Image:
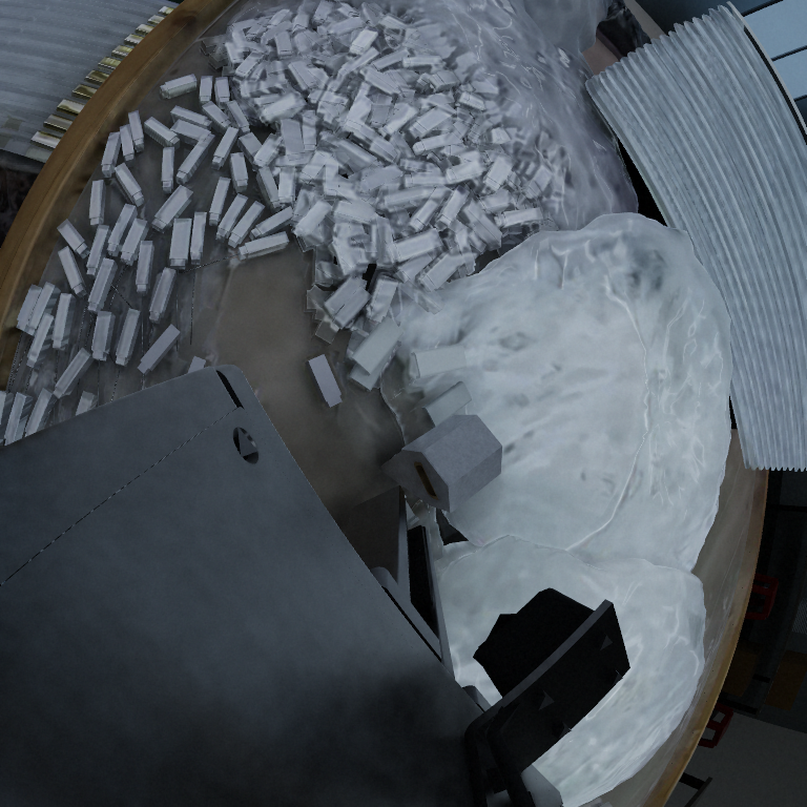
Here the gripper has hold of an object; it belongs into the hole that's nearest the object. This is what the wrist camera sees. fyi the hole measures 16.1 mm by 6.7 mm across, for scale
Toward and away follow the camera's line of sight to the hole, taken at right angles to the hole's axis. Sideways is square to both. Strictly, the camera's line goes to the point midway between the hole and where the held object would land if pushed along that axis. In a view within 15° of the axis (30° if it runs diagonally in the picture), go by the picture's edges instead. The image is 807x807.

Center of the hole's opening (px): (425, 480)
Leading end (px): (409, 506)
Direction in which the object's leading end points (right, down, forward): [0.78, -0.51, 0.37]
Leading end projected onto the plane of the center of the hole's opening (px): (429, 492)
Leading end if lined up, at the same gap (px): (405, 494)

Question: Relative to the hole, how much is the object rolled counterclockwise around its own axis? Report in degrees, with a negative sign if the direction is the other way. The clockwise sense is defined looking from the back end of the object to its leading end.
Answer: 1

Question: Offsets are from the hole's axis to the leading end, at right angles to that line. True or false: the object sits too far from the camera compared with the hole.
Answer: True

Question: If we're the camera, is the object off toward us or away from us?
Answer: away from us

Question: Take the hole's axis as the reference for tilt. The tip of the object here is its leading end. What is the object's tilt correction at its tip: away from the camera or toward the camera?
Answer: The tip needs 4° away from the camera.
